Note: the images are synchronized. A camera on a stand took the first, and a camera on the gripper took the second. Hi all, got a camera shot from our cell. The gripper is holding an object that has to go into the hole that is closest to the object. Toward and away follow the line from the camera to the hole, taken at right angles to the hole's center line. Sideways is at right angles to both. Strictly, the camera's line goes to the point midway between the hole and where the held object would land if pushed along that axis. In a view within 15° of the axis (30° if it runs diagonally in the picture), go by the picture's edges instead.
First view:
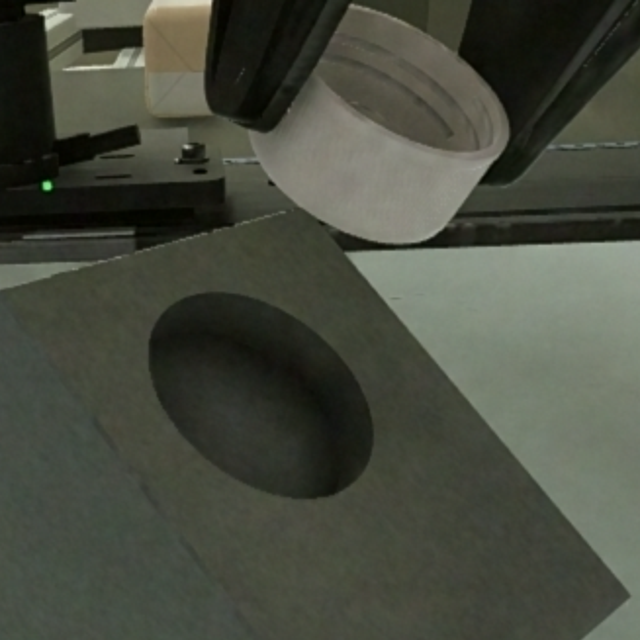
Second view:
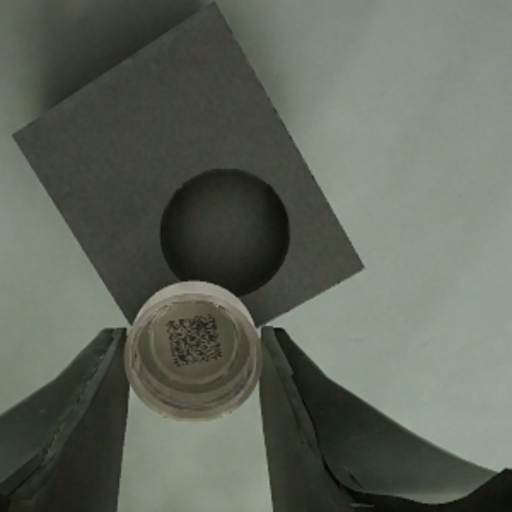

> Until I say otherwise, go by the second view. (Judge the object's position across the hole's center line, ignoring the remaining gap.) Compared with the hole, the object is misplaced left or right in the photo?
Left
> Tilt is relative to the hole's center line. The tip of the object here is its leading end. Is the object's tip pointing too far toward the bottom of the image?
No
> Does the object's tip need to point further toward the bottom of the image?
Yes
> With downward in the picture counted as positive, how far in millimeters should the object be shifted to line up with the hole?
-22.8 mm
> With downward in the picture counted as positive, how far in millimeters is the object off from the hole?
+22.8 mm
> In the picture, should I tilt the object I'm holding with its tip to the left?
No
